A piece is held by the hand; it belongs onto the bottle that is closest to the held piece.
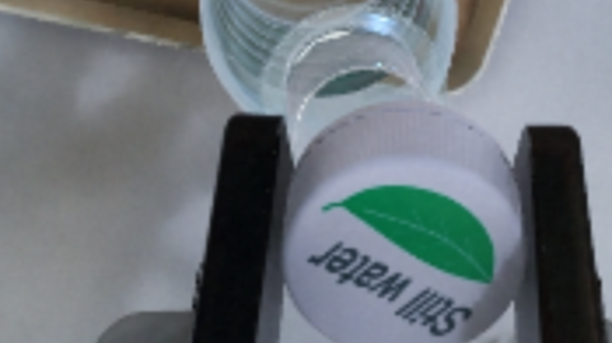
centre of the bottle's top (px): (365, 131)
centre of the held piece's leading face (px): (404, 202)
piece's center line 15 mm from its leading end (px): (404, 264)
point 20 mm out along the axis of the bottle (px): (382, 187)
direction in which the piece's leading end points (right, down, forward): [-0.06, -0.40, 0.91]
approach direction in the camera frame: [-0.22, -0.36, 0.91]
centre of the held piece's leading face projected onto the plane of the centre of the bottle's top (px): (381, 135)
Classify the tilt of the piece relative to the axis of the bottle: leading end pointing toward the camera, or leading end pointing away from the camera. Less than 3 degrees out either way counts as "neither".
neither
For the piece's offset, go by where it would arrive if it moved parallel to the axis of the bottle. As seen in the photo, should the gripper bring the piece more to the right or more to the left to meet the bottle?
It should bring it more to the left.
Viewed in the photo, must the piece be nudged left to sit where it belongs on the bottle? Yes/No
Yes
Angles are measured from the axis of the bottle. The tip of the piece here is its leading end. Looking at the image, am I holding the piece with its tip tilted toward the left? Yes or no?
No
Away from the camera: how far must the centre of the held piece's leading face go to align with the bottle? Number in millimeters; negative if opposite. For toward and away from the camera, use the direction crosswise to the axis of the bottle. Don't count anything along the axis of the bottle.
-1.7
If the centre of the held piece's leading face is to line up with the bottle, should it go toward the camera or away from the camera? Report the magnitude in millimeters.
toward, 1.7 mm
